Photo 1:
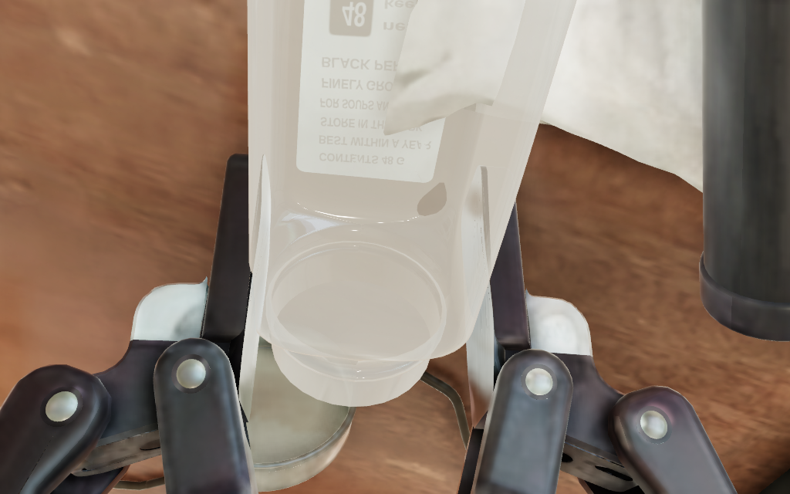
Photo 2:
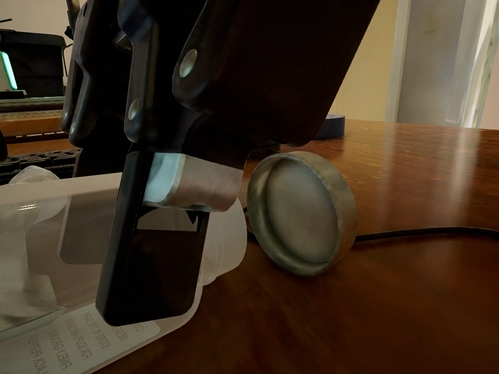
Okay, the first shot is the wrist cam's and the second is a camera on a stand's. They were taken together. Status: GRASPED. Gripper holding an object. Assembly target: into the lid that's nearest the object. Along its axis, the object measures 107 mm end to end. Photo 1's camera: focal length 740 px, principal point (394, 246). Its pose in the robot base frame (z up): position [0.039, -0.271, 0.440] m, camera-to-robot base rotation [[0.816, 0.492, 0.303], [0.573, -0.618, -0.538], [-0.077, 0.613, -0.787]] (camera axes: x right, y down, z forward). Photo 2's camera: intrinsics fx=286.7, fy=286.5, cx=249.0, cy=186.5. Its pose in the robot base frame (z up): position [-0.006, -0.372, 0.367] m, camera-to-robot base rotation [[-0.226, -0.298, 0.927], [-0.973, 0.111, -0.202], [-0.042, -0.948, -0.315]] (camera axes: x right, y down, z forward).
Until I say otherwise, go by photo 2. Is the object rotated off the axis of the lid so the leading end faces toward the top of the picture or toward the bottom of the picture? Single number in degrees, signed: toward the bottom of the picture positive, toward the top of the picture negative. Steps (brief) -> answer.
Leading end at (216, 222)
50 mm back along its center line: (57, 266)
If it were straight, that would be at (60, 277)
The difference has a component of 11.1 px toward the top of the picture
At about 3.78 px/mm, that's 11.1 / 3.78 = 2.9 mm
Its tail end leans asin(2.9 / 50) = 3° that way, so its leading end points toward the bottom of the picture
Final answer: 3
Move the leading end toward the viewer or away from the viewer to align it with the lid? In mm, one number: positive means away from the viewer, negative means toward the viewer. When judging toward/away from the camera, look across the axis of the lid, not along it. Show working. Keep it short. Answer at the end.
Photo 2: leading end at (216, 222), lid at (286, 216)
Photo 1: leading end at (352, 339), lid at (264, 386)
Let g be the gap along the axis, d the offset away from photo 2's camera, and s the offset downward in photo 2
s ≈ -7.1 mm
In photo 2 it looks 24.6 mm out along the axis: 0.74 g + 0.67 d + 0.03 s = 24.6
In photo 1 it looks 19.2 mm across the axis (right is positive): 0.94 d - 0.35 s = 19.2
Solving: g = 17.4 mm, d = 17.8 mm
Final answer: -17.8
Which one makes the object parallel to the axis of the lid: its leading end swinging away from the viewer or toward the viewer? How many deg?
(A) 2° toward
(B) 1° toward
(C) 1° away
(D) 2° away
A
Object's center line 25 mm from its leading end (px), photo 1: (363, 261)
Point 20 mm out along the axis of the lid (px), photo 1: (267, 327)
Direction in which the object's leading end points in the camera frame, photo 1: [-0.13, 0.72, 0.68]
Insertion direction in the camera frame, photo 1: [-0.14, 0.77, 0.62]
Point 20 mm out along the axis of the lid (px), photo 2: (242, 234)
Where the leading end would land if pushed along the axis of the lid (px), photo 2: (252, 209)
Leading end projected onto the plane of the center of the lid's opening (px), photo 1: (344, 389)
